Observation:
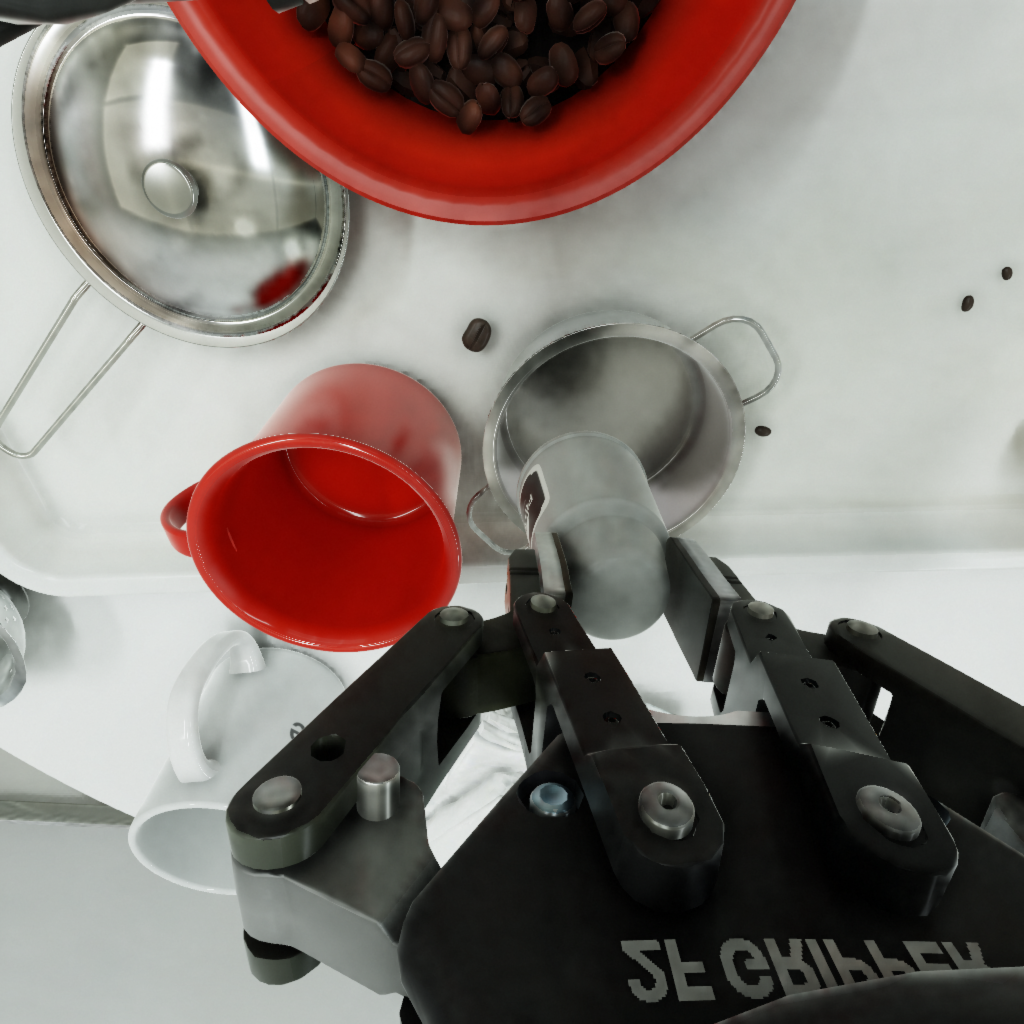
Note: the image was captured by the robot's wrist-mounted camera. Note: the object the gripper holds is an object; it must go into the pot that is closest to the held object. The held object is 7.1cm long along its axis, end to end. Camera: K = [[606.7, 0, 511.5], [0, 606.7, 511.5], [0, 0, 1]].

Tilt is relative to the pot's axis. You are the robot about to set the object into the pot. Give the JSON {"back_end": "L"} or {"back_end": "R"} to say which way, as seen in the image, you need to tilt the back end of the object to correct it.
{"back_end": "L"}
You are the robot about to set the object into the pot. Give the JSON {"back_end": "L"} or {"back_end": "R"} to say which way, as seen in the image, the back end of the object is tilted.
{"back_end": "R"}
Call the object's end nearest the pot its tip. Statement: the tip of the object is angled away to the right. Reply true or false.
false
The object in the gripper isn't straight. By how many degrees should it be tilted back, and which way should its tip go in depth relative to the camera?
7.7°, tip toward the camera
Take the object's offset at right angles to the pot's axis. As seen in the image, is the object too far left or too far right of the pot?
Too far left
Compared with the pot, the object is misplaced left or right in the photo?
Left
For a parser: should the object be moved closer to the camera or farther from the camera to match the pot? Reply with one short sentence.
It should be moved closer to the camera.
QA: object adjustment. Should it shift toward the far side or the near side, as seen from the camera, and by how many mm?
Near side, 2.8 mm
